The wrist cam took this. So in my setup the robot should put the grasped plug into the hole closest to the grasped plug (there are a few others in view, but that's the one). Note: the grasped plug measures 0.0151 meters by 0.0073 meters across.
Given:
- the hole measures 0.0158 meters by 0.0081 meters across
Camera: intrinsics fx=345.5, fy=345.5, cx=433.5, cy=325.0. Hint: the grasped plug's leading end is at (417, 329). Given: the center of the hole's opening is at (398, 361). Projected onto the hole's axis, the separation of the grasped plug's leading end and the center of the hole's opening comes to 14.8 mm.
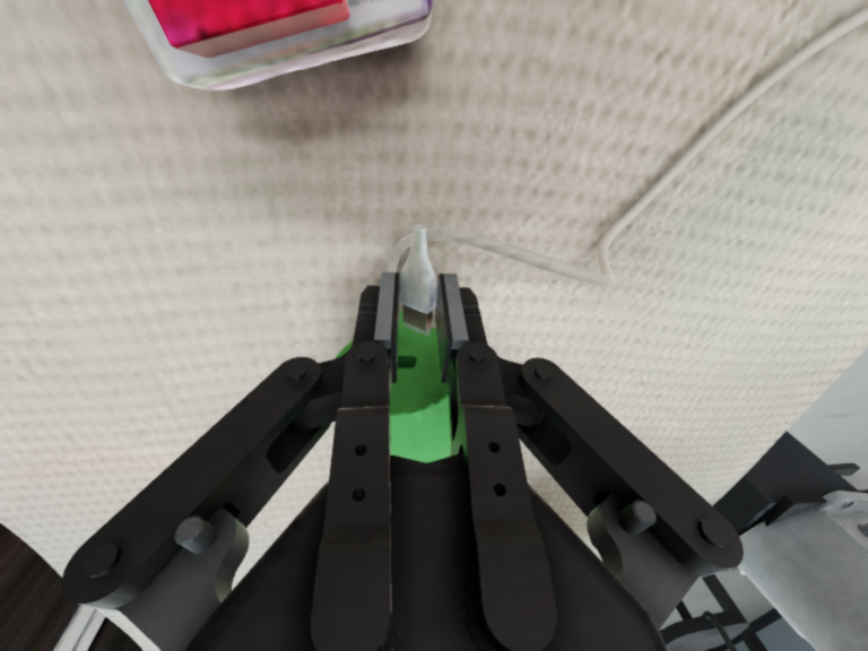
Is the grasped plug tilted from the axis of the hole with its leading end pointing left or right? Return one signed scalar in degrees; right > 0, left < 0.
-6
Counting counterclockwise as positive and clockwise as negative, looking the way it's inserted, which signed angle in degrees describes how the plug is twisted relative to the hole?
-29°
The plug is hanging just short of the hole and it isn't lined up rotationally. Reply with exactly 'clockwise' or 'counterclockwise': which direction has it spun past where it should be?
clockwise
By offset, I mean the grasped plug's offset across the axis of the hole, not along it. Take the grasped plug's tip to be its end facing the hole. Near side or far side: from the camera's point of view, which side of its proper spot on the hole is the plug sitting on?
Far side
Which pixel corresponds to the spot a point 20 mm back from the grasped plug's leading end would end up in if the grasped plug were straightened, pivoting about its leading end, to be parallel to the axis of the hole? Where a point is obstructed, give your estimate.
(412, 287)
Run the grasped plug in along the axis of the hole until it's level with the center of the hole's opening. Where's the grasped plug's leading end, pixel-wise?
(420, 357)
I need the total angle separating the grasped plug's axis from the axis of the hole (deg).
6°
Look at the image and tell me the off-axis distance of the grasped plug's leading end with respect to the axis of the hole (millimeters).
10 mm
